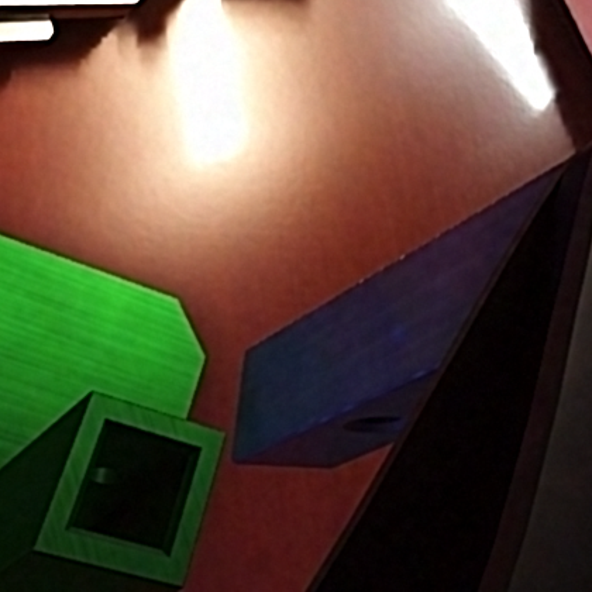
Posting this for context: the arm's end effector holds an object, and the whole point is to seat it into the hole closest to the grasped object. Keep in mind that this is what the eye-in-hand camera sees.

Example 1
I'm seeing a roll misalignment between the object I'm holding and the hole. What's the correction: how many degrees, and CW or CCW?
12° CW
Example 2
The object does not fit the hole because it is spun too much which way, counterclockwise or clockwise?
counterclockwise
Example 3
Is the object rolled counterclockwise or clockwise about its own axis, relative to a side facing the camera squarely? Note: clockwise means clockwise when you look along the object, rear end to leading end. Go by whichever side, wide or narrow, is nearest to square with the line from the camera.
clockwise
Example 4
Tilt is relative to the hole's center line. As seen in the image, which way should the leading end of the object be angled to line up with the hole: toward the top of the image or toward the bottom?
bottom
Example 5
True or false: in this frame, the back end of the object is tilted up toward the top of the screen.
False
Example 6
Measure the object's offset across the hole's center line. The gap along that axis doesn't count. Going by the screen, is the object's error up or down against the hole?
The error is down on the screen.
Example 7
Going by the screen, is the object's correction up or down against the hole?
The correction is up on the screen.
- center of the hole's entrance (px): (136, 487)
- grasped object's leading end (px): (279, 413)
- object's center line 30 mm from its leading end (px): (394, 355)
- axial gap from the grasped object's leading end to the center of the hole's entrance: 49.3 mm
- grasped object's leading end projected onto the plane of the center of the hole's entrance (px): (122, 523)
